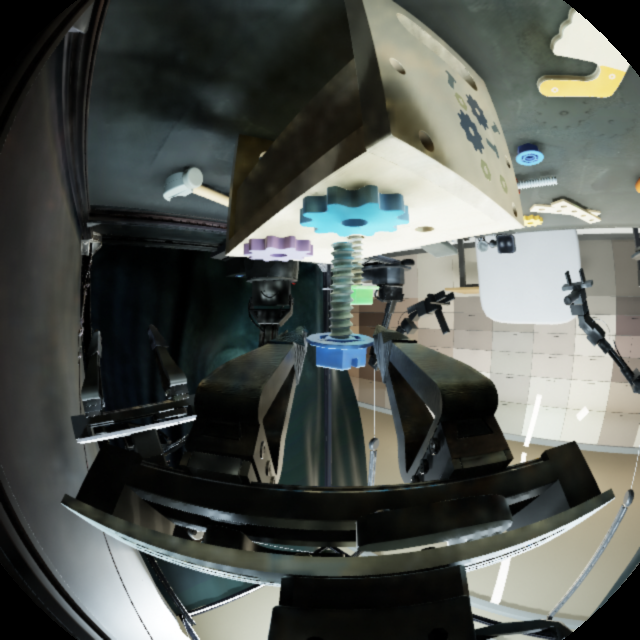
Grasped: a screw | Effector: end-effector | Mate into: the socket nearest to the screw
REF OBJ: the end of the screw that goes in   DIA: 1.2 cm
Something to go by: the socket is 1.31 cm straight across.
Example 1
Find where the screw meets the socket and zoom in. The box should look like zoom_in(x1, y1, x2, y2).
zoom_in(300, 200, 440, 340)
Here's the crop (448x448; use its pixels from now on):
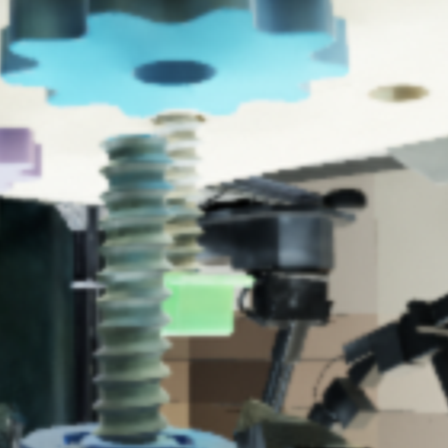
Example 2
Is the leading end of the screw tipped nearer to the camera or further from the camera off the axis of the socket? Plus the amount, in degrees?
Nearer, 5°
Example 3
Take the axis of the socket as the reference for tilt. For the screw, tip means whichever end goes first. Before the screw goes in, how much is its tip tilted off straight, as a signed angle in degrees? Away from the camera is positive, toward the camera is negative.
-5°
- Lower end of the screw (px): (134, 137)
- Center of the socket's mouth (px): (174, 73)
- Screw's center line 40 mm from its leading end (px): (127, 398)
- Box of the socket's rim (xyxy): [131, 60, 217, 86]
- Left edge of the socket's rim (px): (131, 74)
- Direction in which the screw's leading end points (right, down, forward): [0.02, -0.99, -0.12]
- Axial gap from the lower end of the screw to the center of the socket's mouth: 10.0 mm
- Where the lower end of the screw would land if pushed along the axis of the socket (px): (132, 75)
